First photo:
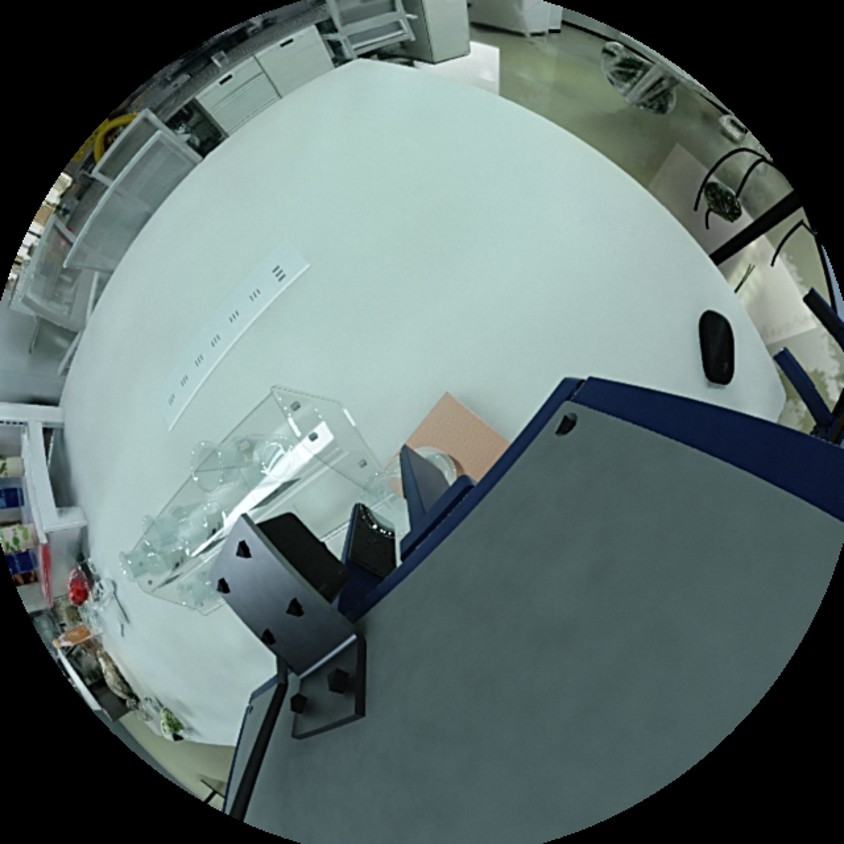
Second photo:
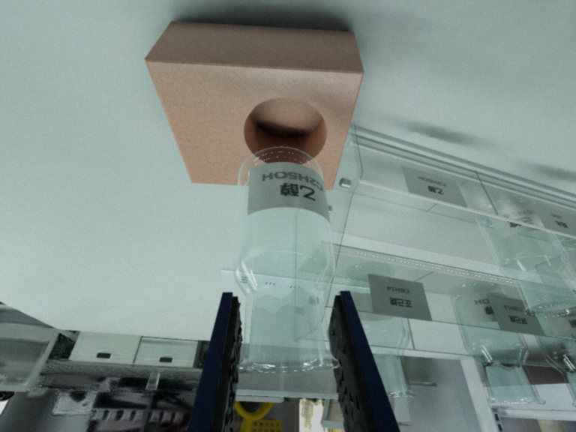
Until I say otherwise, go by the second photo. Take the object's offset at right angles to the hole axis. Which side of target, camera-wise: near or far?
Far.

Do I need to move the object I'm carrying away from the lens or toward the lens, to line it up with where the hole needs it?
I need to move it toward the lens.

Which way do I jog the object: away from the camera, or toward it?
toward

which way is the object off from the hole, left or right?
left

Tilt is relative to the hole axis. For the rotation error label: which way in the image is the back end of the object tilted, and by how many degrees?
Right, 5°

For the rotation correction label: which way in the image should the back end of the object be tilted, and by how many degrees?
Left, 5°

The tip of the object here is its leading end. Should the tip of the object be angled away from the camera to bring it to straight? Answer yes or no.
yes

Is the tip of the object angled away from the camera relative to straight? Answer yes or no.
no

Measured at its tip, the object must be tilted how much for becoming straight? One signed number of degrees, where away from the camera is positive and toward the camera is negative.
+3°
